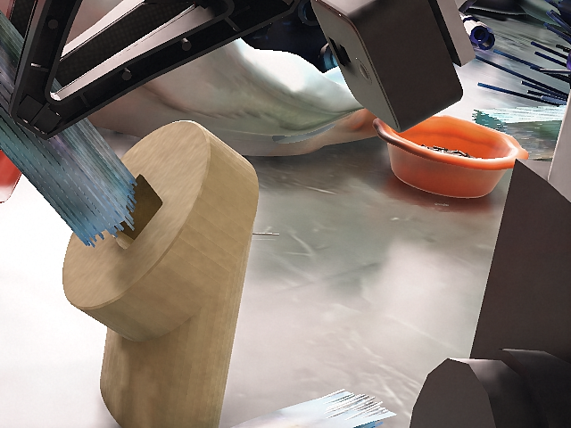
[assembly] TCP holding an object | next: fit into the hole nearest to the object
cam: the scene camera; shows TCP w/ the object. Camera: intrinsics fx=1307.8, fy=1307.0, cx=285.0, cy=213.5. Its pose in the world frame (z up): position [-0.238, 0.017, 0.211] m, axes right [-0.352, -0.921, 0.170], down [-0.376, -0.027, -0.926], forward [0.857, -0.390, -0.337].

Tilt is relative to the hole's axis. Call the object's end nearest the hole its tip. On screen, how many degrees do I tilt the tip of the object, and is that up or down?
15°, up
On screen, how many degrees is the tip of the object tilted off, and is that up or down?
15°, down
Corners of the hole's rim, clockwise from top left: [140, 172], [164, 203], [124, 253], [102, 219]
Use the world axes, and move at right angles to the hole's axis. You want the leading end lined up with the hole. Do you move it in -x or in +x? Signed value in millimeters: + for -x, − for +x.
-0.2
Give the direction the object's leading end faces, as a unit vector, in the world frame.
[0.00, -0.69, -0.73]
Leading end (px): [114, 218]
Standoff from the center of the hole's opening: 3.4 mm
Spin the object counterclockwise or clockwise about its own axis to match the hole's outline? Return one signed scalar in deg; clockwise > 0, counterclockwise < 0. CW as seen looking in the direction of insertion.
-23
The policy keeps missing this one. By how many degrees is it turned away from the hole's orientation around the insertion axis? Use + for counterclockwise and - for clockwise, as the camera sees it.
-23°
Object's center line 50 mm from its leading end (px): [15, 98]
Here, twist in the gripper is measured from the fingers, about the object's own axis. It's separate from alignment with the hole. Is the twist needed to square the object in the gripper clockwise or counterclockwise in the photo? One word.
counterclockwise
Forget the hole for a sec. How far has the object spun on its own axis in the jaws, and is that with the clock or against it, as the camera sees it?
22 degrees with the clock
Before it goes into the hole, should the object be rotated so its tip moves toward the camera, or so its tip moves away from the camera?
It should be rotated so its tip moves toward the camera.
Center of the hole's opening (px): [132, 211]
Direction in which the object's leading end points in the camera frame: [0.51, 0.69, 0.51]
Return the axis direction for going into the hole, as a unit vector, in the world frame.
[0.00, -0.85, -0.53]
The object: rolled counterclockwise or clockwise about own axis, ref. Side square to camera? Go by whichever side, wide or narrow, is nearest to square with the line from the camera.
Clockwise
